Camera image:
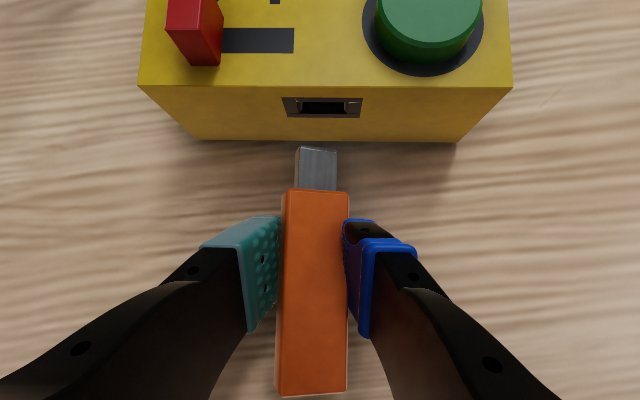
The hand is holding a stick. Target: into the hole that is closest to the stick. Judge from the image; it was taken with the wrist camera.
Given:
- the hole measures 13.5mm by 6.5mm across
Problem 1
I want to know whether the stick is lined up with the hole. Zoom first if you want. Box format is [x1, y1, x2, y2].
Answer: [200, 80, 450, 330]
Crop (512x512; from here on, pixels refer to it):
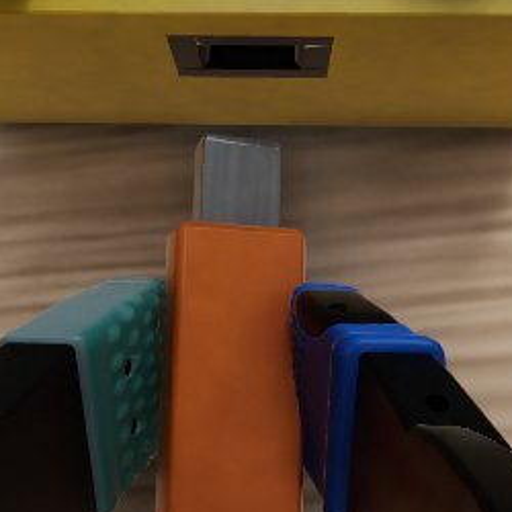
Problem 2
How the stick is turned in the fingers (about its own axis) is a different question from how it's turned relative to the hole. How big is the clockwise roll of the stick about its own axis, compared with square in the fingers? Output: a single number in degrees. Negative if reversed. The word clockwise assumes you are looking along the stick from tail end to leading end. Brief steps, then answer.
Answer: Across its leading end, its midline runs from (199, 135) to (276, 144)
Square in the fingers, that would run from (198, 139) to (278, 140)
So it's rolled about 18° clockwise
=> 18
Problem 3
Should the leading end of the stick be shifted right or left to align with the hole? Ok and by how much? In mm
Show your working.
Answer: Leading end at (238, 140), hole at (251, 57)
Gap along the axis ≈ 11.8 mm
Pushed straight in, it lands at (240, 68)
Its miss has a component of 10.4 px left
Scale that way ≈ 6.44 px/mm
Offset = 10.4 / 6.44 = 1.6 mm
=> right, 1.6 mm
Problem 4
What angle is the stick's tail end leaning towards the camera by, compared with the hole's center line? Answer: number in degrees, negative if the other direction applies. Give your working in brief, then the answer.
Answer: If it were straight, the stick would be seen about 72° from end-on
It's seen about 73° from end-on
Its tail end leans 73 - 72 = 1° away from the camera, so its leading end points towards the camera
=> -1
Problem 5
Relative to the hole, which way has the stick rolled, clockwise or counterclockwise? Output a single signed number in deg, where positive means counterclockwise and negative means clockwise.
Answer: -18
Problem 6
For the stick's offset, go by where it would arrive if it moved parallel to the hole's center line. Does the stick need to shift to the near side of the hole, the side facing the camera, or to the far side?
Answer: near
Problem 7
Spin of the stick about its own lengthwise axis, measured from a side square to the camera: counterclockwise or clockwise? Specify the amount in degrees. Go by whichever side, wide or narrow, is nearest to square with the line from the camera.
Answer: clockwise, 15°
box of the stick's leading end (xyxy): [195, 130, 282, 149]
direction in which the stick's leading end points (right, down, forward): [0.02, -0.99, 0.16]
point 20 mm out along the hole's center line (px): (248, 184)
